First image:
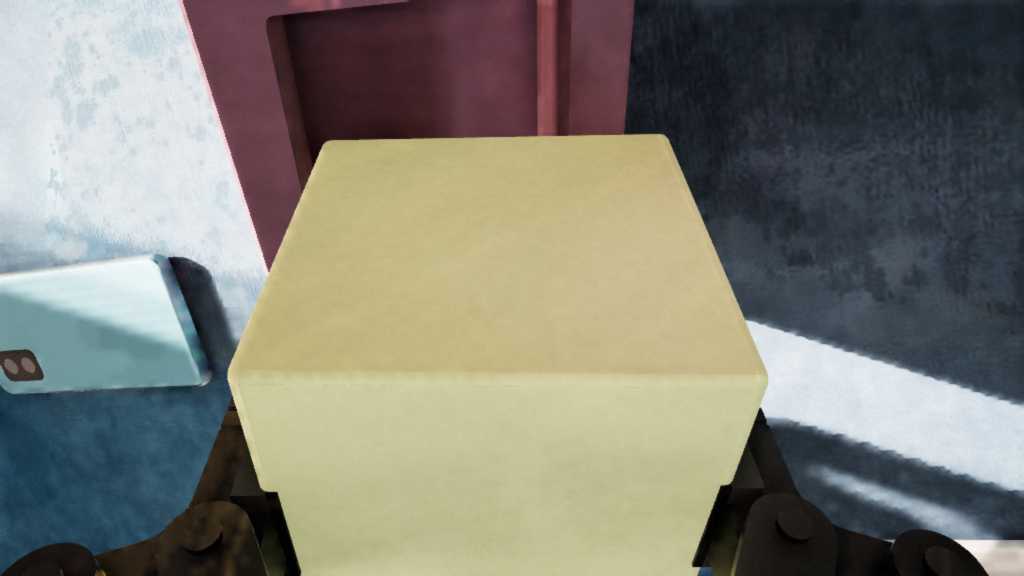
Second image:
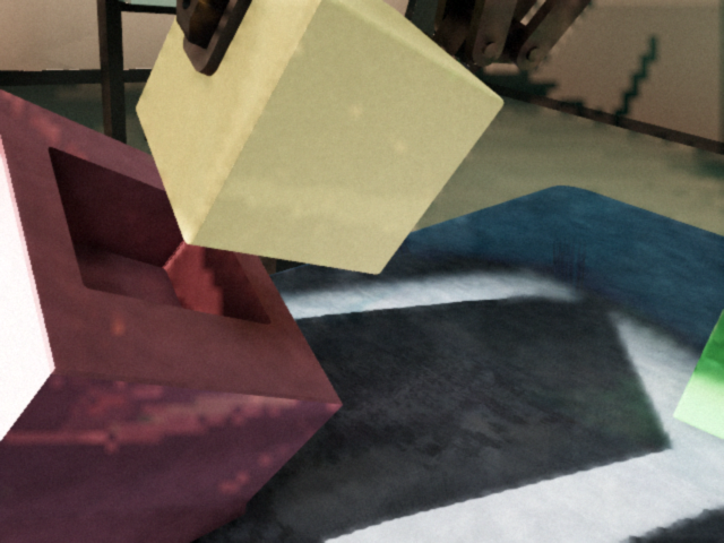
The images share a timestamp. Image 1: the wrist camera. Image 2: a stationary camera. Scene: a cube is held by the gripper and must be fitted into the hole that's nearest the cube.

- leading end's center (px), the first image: [492, 273]
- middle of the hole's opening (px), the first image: [434, 147]
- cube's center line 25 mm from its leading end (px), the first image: [494, 344]
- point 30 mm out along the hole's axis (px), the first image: [449, 203]
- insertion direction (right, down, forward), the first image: [-0.21, -0.60, 0.77]
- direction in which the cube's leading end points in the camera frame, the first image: [-0.04, -0.62, 0.79]
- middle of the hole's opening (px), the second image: [161, 239]
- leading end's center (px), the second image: [256, 195]
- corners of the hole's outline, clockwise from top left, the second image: [40, 141], [210, 208], [275, 330], [84, 287]
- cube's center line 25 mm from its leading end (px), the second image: [292, 133]
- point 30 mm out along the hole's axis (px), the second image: [209, 176]
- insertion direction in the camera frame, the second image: [-0.64, 0.71, 0.29]
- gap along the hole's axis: 38 mm
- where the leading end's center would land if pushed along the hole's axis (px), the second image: [193, 274]
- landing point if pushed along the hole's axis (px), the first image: [467, 196]
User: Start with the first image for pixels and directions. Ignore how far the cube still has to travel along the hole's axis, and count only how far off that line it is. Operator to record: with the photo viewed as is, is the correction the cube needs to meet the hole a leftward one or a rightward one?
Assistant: Leftward
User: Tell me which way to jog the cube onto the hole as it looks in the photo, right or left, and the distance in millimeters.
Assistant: Left, 5 millimeters
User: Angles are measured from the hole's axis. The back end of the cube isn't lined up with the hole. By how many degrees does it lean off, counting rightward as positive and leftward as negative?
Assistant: -9°
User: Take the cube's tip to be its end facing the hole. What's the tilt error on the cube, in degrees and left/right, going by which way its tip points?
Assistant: 9° right
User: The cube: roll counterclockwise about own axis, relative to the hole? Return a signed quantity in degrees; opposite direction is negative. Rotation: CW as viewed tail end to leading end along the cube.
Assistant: -3
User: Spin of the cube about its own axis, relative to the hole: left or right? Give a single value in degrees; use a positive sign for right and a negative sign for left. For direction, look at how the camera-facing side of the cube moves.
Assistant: 3
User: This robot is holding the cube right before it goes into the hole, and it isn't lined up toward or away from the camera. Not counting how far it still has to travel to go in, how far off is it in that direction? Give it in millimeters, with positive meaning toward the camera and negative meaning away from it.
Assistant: -18 mm
